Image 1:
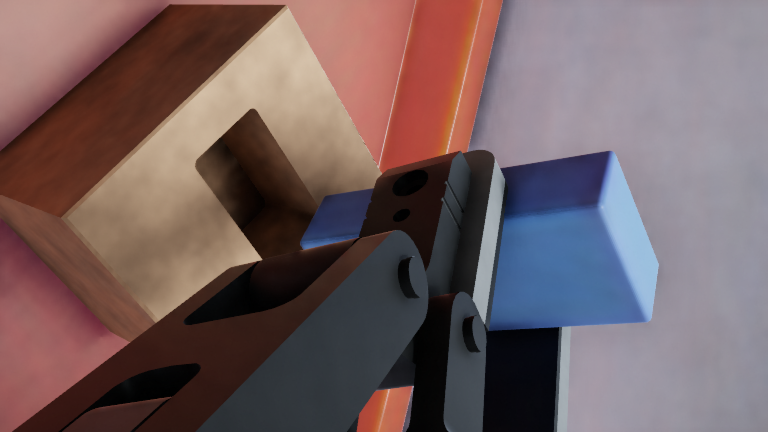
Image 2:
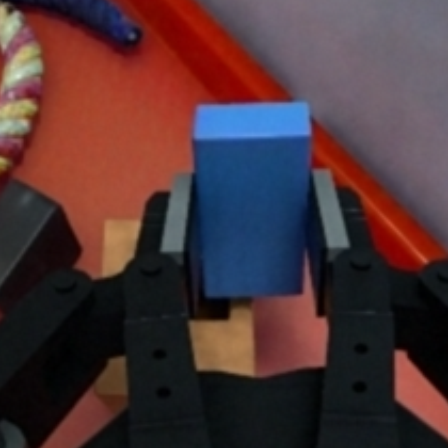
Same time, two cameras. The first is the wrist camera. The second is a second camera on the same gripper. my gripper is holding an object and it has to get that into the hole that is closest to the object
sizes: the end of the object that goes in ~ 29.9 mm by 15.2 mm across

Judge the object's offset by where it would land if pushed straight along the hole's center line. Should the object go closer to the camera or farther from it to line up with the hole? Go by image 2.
Closer
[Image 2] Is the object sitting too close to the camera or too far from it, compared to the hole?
Too far
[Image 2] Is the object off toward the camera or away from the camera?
away from the camera
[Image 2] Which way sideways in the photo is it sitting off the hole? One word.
right
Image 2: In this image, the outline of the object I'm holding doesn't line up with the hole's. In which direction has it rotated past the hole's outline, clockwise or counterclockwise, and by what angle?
Clockwise, 1.5°.
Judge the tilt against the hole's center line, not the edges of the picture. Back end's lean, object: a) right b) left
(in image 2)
b
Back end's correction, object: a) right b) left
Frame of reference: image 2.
a
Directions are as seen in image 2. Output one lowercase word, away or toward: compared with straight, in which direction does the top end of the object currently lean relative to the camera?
away
